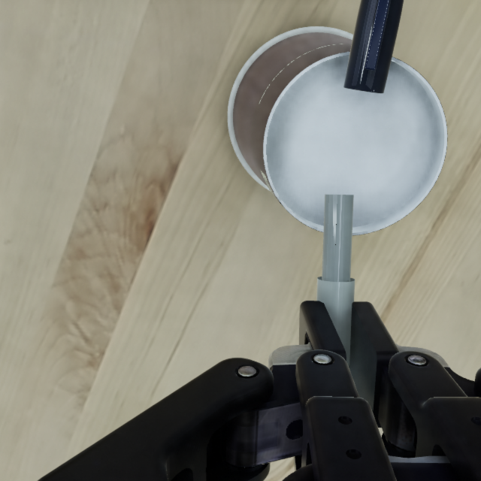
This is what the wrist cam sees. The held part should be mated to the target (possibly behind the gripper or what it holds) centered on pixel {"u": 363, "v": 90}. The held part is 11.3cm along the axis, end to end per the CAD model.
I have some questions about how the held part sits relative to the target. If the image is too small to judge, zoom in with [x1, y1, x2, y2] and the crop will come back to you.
[190, 40, 470, 320]
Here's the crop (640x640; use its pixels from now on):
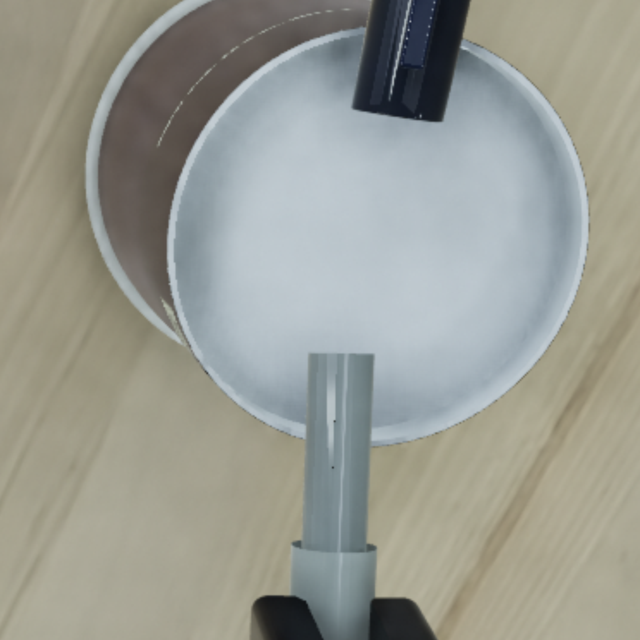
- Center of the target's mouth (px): (396, 116)
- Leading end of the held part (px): (341, 353)
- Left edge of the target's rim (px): (357, 110)
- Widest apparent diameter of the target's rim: 78 px
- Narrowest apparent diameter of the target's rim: 1 px
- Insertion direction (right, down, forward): [0.14, -0.94, -0.31]
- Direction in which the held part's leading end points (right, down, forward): [0.02, -1.00, -0.09]
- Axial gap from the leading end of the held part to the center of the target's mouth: 31.6 mm
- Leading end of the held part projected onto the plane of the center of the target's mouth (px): (390, 116)
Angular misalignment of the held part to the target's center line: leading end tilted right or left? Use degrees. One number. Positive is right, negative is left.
-9.5
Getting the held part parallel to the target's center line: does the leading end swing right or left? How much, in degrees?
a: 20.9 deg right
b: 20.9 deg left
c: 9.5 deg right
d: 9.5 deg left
c
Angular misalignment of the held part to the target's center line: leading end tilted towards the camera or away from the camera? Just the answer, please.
Away
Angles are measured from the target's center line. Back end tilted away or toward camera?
toward
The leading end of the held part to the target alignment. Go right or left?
Right
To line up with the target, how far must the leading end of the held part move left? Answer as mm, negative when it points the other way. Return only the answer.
-0.7
